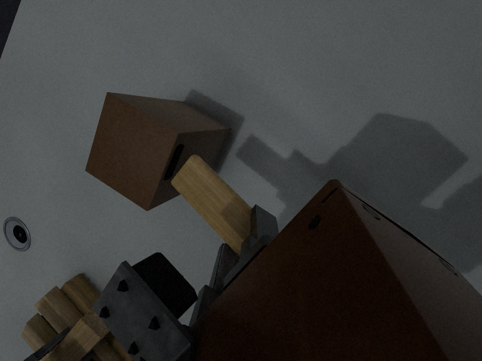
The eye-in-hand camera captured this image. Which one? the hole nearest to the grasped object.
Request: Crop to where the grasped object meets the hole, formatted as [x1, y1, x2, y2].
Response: [120, 120, 300, 300]
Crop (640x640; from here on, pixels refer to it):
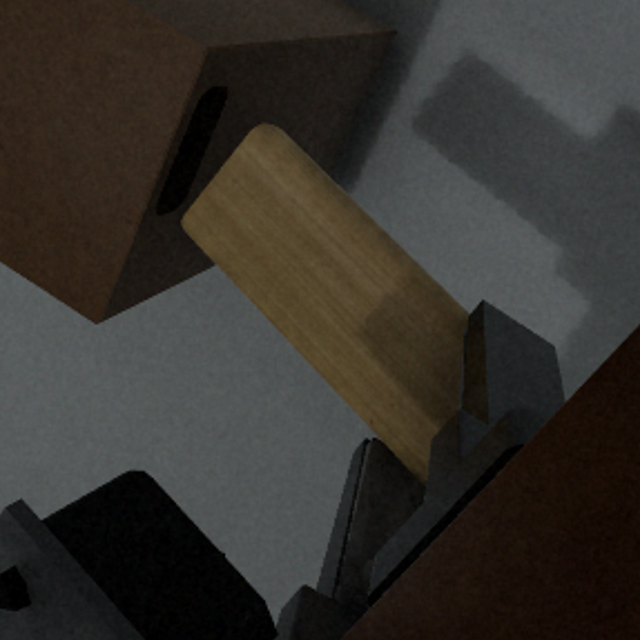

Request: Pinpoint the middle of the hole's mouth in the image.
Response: (192, 151)

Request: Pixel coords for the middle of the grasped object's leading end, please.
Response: (226, 174)

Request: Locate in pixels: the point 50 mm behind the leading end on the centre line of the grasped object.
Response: (396, 347)

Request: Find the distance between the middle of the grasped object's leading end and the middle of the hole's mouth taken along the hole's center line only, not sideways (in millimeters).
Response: 10.1 mm

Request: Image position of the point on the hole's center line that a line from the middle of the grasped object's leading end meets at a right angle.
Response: (231, 175)

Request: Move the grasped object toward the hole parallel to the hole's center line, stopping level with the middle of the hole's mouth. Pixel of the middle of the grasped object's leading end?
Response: (186, 149)

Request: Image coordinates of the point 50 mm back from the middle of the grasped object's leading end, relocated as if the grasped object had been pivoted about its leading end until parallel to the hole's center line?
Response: (436, 300)

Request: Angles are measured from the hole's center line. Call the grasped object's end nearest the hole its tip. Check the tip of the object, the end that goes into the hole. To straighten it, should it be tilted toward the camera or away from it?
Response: Toward the camera

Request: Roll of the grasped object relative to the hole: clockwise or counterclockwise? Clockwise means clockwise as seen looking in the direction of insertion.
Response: clockwise

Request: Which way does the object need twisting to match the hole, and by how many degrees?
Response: Counterclockwise, 10°

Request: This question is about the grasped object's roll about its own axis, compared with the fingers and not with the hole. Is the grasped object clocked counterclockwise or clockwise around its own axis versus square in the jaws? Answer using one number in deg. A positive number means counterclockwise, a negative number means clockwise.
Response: -10

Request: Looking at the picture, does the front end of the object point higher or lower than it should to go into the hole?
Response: higher

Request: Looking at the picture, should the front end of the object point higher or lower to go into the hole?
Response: lower

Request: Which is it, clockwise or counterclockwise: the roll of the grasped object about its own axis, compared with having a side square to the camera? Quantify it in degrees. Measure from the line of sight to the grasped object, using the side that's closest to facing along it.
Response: counterclockwise, 19°
